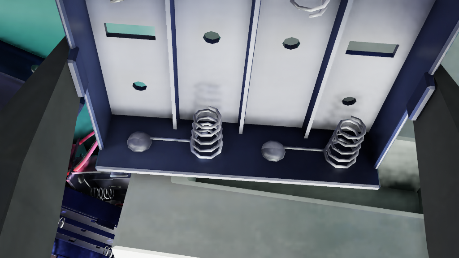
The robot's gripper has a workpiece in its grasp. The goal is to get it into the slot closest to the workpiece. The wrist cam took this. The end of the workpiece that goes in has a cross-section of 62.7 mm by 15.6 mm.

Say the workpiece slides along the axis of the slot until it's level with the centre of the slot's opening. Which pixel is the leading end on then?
[236, 173]
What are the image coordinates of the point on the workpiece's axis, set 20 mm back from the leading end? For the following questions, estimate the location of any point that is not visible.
[246, 99]
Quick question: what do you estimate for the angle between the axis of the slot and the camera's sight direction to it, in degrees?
33
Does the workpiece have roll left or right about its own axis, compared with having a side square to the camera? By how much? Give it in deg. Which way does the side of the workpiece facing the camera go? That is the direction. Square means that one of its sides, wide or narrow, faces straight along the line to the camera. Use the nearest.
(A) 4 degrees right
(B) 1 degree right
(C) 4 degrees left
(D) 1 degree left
A
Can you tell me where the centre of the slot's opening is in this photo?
[326, 163]
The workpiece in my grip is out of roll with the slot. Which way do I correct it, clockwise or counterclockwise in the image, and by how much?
Clockwise, by 4°.
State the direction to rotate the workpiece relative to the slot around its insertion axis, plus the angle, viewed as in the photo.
clockwise, 4°
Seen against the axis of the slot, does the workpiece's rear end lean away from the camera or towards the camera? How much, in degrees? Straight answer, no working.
1 degree away
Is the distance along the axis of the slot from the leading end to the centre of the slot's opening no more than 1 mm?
no
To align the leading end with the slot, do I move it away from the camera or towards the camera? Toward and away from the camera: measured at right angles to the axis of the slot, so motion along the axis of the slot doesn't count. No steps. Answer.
away
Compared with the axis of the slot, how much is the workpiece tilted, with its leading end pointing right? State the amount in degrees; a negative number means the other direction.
1
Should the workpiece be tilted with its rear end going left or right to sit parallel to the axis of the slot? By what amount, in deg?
1 degree right
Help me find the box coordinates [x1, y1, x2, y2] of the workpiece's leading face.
[96, 115, 378, 192]
